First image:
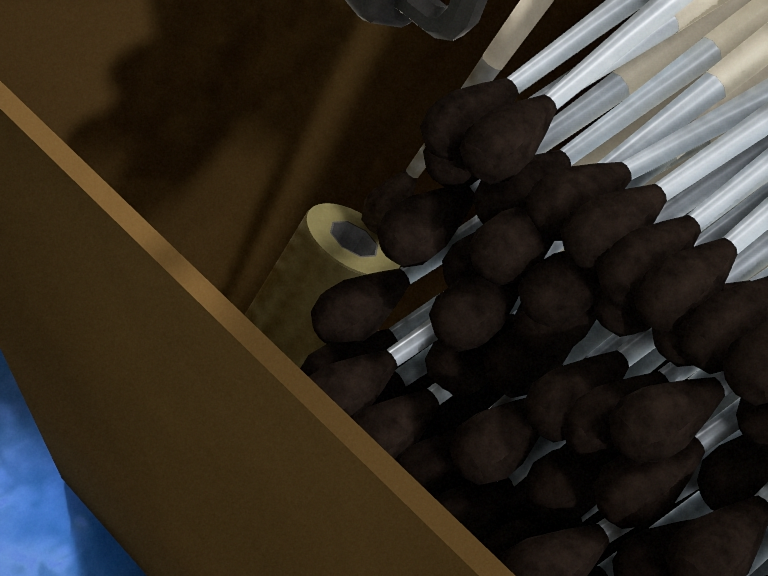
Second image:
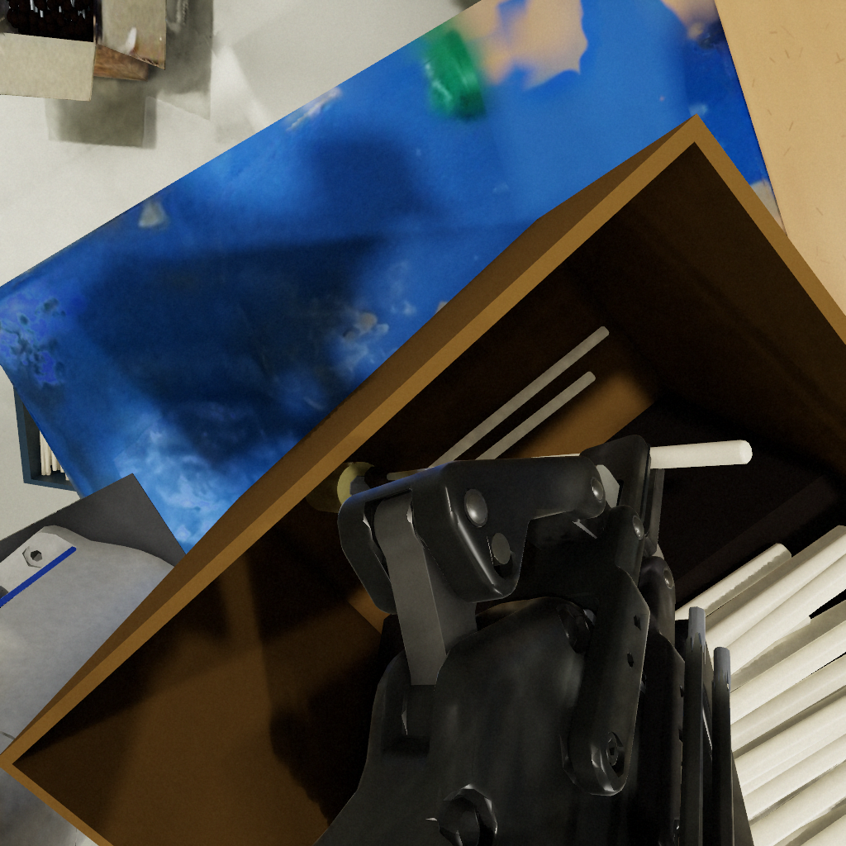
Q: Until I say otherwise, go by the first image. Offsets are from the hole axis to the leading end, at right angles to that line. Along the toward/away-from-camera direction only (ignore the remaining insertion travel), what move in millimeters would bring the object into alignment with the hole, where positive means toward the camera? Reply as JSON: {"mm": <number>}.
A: {"mm": 6.3}

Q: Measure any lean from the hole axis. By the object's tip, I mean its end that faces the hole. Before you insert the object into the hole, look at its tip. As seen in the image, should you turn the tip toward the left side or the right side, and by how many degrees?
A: The right side, 3 degrees

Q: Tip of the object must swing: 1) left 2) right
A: 2

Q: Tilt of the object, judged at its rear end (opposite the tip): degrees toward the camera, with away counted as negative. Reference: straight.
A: -3°

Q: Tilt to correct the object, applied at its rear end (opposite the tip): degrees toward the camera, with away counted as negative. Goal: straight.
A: 3°

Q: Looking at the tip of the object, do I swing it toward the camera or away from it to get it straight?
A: Away

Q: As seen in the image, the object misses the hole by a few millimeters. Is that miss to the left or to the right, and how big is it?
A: To the right, 2.6 mm
